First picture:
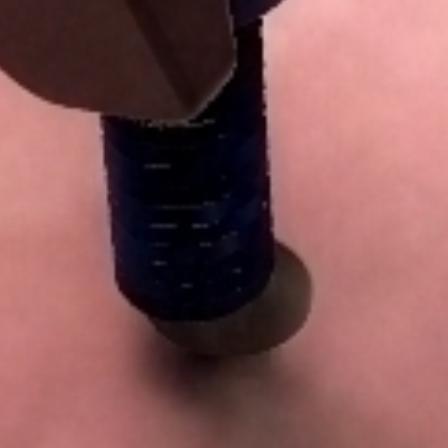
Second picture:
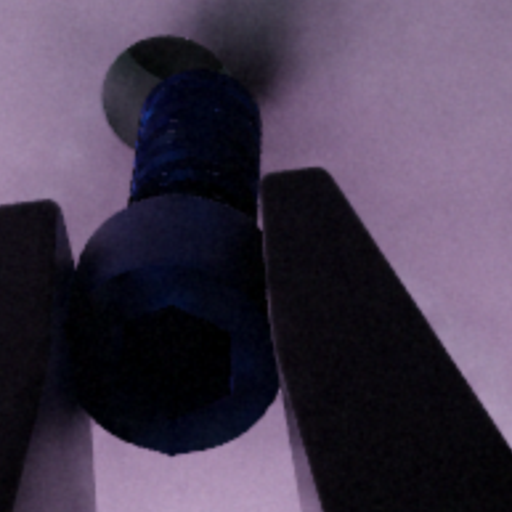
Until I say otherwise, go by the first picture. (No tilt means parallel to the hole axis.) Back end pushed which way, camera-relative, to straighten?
Toward the camera.

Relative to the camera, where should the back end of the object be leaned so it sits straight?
Toward the camera

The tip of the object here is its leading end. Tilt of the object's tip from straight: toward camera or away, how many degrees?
Toward, 3°

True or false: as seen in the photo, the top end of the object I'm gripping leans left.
True

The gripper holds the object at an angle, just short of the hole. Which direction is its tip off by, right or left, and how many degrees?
Right, 4 degrees

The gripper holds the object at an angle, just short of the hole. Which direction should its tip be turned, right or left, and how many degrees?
Left, 4 degrees

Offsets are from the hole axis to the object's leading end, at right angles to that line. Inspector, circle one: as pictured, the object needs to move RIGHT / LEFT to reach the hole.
Right

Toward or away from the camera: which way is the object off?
Toward the camera
